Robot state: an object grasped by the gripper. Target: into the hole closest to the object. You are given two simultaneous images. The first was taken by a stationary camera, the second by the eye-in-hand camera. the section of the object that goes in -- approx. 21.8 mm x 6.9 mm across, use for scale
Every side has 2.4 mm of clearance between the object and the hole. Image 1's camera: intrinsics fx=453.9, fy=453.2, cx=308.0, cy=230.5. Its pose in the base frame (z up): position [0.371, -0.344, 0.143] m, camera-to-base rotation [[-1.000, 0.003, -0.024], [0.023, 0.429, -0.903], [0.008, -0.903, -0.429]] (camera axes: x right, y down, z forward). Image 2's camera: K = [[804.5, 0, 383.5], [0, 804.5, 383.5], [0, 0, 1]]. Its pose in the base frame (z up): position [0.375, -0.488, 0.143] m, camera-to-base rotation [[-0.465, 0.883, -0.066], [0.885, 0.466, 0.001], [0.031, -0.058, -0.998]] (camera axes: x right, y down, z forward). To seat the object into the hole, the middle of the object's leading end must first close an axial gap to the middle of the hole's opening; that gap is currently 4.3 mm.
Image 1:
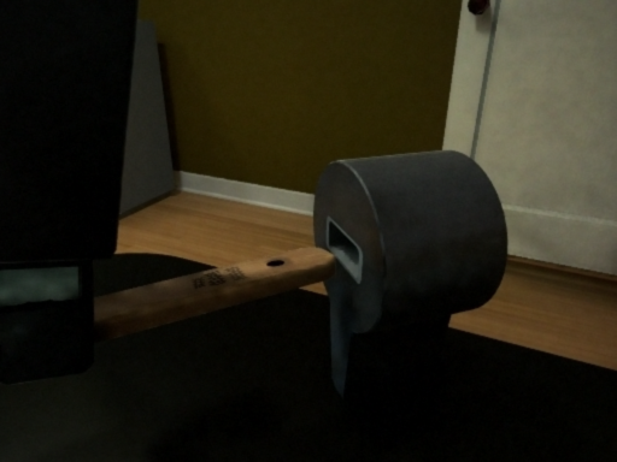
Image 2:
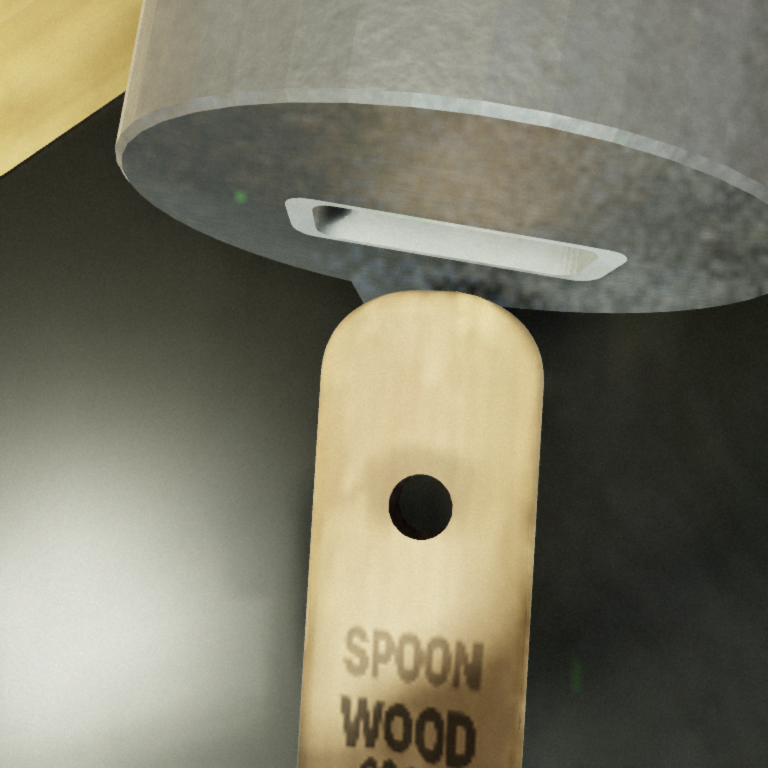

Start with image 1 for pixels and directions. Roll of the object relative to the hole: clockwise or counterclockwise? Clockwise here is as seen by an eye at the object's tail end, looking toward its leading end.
Counterclockwise

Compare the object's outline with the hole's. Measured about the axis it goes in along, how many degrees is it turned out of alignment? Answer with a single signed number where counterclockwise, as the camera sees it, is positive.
+12 degrees

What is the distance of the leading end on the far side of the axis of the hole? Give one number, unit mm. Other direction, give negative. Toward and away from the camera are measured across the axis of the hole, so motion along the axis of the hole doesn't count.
+2.3

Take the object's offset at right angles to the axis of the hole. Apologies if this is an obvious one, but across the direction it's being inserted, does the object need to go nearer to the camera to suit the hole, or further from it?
nearer

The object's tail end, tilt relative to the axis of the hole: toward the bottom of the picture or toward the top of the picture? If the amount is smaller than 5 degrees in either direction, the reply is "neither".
neither

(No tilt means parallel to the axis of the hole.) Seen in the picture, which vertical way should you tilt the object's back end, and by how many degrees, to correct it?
Up, 3°

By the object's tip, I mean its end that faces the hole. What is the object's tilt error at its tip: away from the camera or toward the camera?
The tip is off by 5° away from the camera.

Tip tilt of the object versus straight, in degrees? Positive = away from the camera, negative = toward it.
+5°
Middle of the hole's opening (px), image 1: [342, 247]
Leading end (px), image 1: [330, 259]
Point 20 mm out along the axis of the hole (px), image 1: [289, 256]
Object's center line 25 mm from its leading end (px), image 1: [265, 274]
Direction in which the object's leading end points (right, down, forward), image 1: [0.90, -0.18, 0.39]
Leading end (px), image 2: [436, 293]
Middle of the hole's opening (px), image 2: [451, 242]
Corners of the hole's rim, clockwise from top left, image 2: [310, 202], [606, 252], [571, 277], [316, 234]
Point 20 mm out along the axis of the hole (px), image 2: [417, 450]
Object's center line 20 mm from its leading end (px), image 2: [424, 494]
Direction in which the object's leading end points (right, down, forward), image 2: [0.06, -1.00, 0.05]
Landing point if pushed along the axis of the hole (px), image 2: [443, 251]
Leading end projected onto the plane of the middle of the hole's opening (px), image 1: [341, 257]
